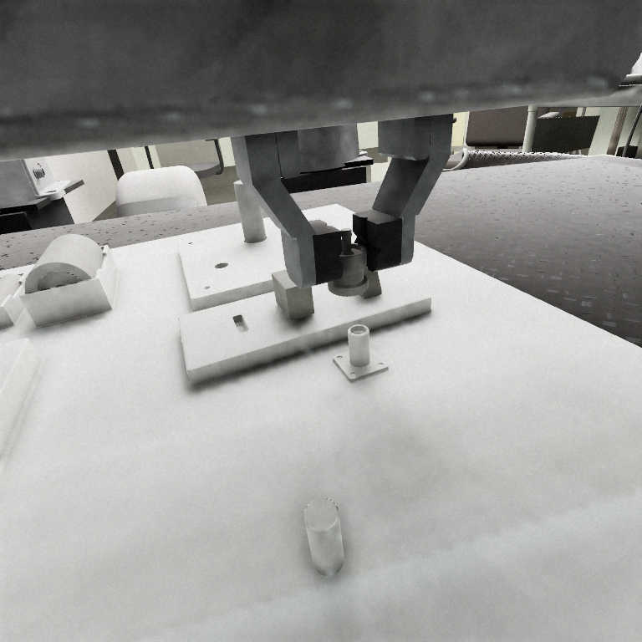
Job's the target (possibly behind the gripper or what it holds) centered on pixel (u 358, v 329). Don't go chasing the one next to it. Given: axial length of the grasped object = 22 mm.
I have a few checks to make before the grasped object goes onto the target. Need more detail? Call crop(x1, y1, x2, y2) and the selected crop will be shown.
crop(270, 200, 440, 370)
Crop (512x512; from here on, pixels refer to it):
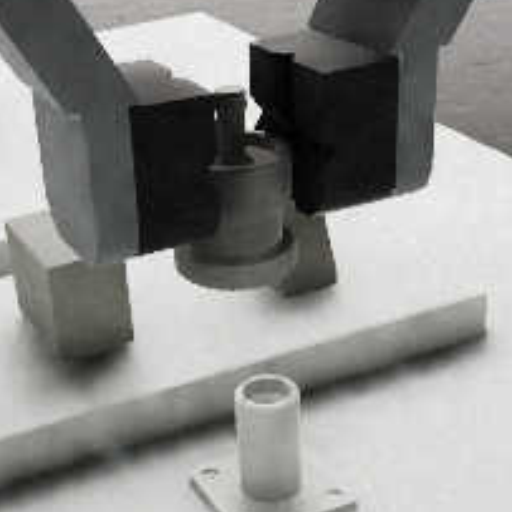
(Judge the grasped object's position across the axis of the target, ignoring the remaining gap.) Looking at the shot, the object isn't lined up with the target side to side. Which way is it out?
Left
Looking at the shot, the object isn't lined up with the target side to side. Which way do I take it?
Right
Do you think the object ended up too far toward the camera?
No
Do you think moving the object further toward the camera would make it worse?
No
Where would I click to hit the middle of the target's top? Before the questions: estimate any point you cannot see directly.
[266, 390]
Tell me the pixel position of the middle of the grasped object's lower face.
[235, 264]
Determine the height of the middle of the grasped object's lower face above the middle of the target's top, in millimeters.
18
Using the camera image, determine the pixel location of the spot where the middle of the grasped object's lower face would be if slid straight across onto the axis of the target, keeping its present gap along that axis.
[260, 267]
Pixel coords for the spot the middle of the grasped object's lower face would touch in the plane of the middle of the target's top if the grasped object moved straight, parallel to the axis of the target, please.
[242, 386]
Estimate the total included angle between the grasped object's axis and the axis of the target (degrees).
1
